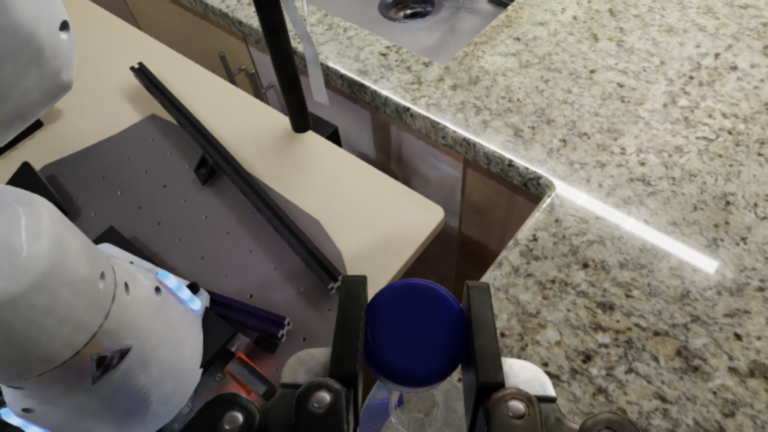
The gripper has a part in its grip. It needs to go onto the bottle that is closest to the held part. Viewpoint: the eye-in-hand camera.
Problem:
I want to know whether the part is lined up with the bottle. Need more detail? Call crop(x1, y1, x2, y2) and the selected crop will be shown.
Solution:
crop(260, 202, 490, 432)
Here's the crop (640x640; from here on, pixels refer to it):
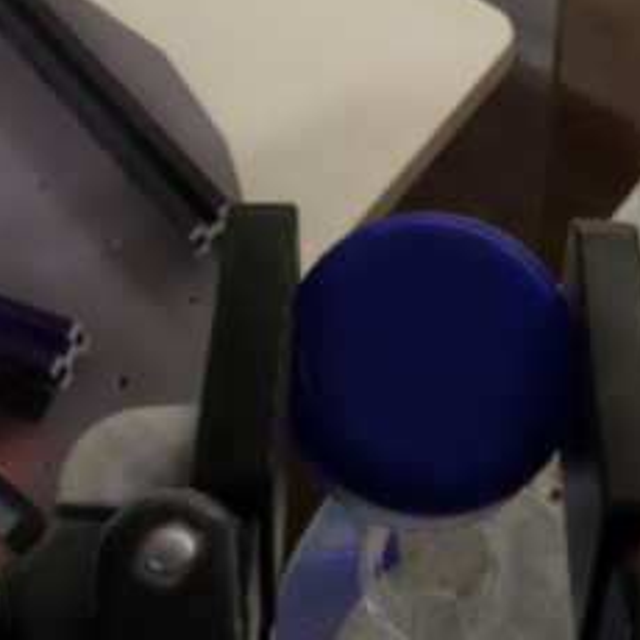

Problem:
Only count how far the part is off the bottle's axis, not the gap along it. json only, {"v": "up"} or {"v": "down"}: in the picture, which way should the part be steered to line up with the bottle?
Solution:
{"v": "up"}

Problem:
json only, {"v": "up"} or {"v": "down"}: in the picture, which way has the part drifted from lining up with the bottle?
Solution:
{"v": "down"}

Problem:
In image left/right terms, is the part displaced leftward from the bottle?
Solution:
No

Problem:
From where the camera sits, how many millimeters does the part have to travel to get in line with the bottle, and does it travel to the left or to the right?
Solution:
1.1 mm, to the left

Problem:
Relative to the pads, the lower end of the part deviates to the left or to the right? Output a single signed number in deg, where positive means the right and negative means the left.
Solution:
0

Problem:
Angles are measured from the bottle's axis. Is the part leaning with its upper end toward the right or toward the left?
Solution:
Its upper end is leaning toward the right.

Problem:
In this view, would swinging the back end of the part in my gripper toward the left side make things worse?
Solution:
No

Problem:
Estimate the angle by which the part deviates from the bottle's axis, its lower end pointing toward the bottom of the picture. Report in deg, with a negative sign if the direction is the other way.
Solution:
-9

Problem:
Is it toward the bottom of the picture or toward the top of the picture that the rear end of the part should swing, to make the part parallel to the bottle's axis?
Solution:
Up
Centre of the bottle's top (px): (435, 544)
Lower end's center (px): (419, 393)
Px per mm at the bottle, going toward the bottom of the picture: 5.6
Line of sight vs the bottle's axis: 14°

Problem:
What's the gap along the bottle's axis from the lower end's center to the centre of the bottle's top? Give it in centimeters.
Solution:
Can't tell exactly when looking along the axis: about 10.10 to 12.90 cm. A side view would settle it.
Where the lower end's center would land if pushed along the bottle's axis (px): (443, 613)
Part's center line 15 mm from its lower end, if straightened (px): (414, 343)
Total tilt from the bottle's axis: 10°
